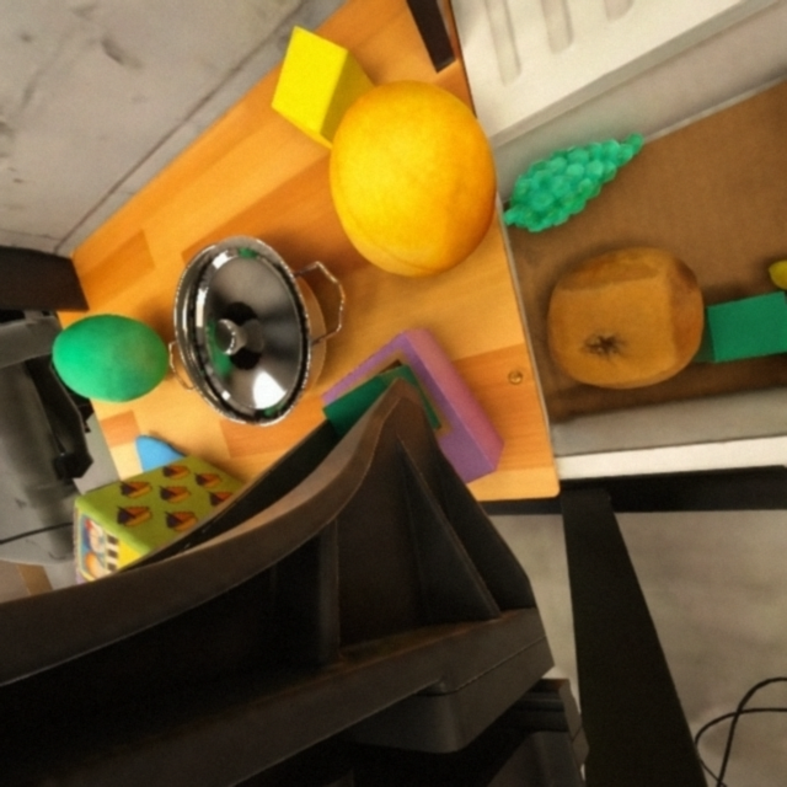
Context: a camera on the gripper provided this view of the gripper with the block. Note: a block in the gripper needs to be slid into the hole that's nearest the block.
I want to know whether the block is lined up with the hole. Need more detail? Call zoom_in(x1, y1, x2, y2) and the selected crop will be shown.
zoom_in(310, 290, 500, 480)
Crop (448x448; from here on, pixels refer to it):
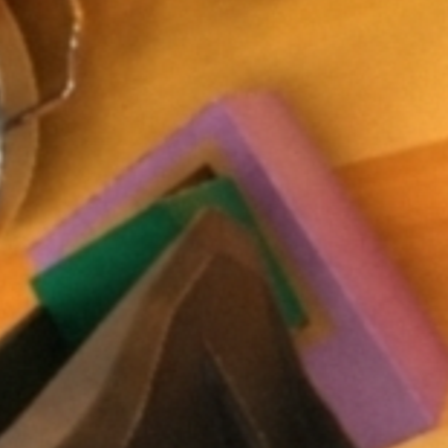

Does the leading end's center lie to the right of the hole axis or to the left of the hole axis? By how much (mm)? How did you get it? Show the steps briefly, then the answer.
Leading end at [206, 277], hole at [189, 287]
Gap along the axis ≈ 0.5 mm
Pushed straight in, it lands at [207, 276]
Its miss has a component of 17.7 px to the right
Scale that way ≈ 4.83 px/mm
Offset = 17.7 / 4.83 = 3.7 mm
Answer: 3.7 mm right

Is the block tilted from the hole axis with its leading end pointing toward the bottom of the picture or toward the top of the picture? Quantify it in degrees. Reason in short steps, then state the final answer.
Leading end at [206, 277]
10 mm back along its center line: [184, 291]
If it were straight, that would be at [183, 291]
The difference has a component of 0.5 px toward the bottom of the picture
At about 5.46 px/mm, that's 0.5 / 5.46 = 0.1 mm
Its rear end leans asin(0.1 / 10) = 1° that way, so its leading end points toward the top of the picture
Answer: 1° up

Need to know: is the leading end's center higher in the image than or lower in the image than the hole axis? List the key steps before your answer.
Leading end at [206, 277], hole at [189, 287]
Gap along the axis ≈ 0.5 mm
Pushed straight in, it lands at [207, 276]
Its miss has a component of 13.7 px toward the top of the picture
Scale that way ≈ 5.09 px/mm
Offset = 13.7 / 5.09 = 2.7 mm
Answer: Higher

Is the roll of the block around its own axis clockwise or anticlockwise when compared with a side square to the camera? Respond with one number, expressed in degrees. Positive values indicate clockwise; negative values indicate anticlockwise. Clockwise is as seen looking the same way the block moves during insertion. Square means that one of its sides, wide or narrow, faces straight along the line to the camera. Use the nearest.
+5

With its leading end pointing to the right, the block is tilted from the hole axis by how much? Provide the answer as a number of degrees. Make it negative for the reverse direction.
0

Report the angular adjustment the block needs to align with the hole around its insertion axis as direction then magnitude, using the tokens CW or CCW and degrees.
CCW 5

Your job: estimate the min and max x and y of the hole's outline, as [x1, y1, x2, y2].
[81, 161, 312, 403]

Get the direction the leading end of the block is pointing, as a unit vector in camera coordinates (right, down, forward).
[0.41, -0.22, 0.89]

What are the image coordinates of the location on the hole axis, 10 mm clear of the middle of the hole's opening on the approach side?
[166, 302]

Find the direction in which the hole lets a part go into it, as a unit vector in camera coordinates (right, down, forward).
[0.41, -0.21, 0.89]

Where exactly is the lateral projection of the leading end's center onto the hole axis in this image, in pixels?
[188, 288]
